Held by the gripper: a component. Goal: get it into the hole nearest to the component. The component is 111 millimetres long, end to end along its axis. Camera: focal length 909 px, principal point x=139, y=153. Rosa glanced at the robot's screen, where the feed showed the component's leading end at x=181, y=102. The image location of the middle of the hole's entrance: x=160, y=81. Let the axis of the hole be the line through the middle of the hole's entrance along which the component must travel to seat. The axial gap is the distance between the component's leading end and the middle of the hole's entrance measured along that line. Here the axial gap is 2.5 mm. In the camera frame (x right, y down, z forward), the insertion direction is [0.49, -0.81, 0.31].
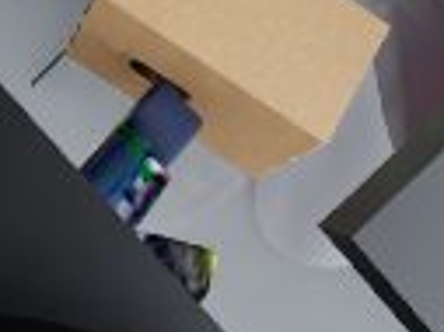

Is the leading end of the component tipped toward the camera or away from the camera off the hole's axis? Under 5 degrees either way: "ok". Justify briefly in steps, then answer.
If it were straight, the component would be seen about 68° from end-on
It's seen about 58° from end-on
Its rear end leans 68 - 58 = 10° toward the camera, so its leading end points away from the camera
Answer: away
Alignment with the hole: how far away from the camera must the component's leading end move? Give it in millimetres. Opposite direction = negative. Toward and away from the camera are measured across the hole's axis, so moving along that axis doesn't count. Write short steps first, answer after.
Leading end at x=181, y=102, hole at x=160, y=81
Gap along the axis ≈ 2.5 mm
Pushed straight in, it lands at x=186, y=93
Its miss has a component of 3.5 px toward the camera
Scale that way ≈ 1.78 px/mm
Offset = 3.5 / 1.78 = 2.0 mm
Answer: 2.0
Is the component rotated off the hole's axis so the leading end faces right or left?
right
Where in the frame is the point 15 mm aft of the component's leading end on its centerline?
x=140, y=147
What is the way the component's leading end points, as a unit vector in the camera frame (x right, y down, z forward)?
[0.59, -0.66, 0.47]
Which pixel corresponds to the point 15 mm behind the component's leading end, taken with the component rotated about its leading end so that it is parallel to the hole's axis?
x=146, y=158
